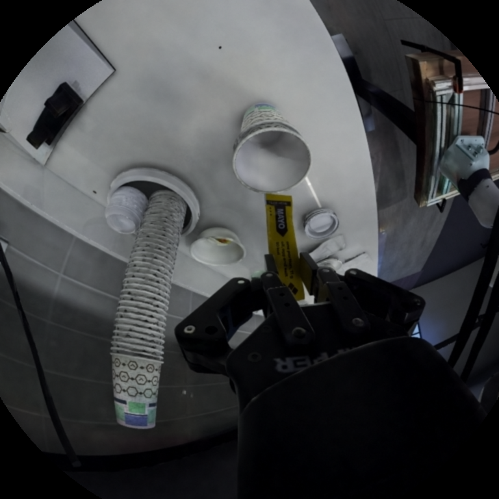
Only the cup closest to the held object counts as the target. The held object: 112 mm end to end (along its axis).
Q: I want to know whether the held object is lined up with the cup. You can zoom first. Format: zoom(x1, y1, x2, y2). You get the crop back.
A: zoom(160, 90, 380, 310)
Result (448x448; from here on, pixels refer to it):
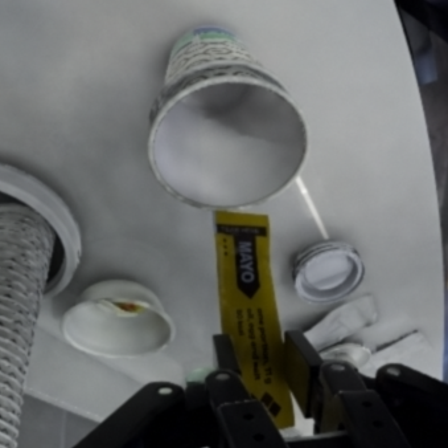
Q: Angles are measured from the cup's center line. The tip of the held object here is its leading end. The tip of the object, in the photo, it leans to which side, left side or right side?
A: right
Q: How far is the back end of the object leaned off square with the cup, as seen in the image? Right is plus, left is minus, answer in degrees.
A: -3°
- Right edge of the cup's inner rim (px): (305, 138)
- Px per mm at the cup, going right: 1.8
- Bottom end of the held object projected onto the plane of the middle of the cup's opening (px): (232, 174)
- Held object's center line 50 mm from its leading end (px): (251, 298)
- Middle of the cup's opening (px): (230, 151)
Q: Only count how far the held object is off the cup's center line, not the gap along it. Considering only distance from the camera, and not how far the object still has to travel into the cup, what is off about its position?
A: It is too far from the camera
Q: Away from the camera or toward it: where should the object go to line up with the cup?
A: Toward it
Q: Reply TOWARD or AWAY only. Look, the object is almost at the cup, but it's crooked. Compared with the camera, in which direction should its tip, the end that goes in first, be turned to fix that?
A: AWAY
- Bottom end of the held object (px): (240, 212)
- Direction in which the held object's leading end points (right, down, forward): [-0.03, -0.92, 0.39]
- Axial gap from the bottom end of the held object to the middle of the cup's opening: 31.7 mm
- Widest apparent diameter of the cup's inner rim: 154 px
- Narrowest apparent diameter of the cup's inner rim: 124 px
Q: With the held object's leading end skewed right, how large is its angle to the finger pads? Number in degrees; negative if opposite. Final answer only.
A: 1
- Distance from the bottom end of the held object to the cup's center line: 16.8 mm
